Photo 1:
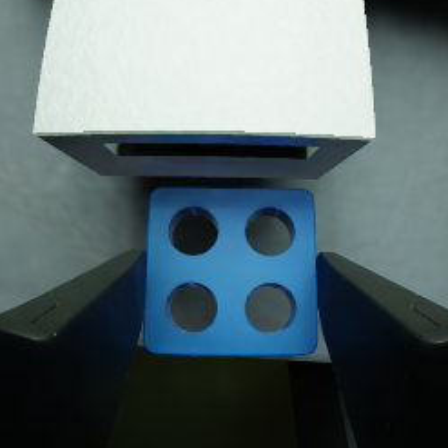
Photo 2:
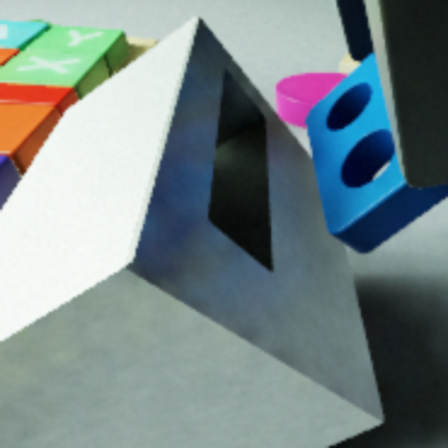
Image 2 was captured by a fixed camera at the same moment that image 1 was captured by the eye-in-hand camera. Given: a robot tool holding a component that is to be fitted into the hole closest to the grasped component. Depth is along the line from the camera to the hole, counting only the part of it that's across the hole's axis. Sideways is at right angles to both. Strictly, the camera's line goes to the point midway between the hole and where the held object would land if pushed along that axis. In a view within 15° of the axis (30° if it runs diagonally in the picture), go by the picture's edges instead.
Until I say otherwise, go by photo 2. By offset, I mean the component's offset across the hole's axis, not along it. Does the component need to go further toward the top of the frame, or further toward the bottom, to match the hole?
Further toward the top

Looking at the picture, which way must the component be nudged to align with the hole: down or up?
Up

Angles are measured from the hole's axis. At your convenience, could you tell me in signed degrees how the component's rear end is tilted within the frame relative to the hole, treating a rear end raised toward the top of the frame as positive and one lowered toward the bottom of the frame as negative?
+9°

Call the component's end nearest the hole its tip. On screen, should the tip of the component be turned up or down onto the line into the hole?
up

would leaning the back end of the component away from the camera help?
yes

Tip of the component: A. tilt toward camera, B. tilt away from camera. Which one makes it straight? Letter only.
A

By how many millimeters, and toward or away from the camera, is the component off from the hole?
13.5 mm away from the camera.

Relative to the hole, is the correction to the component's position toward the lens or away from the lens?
Toward the lens

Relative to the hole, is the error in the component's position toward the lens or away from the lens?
Away from the lens
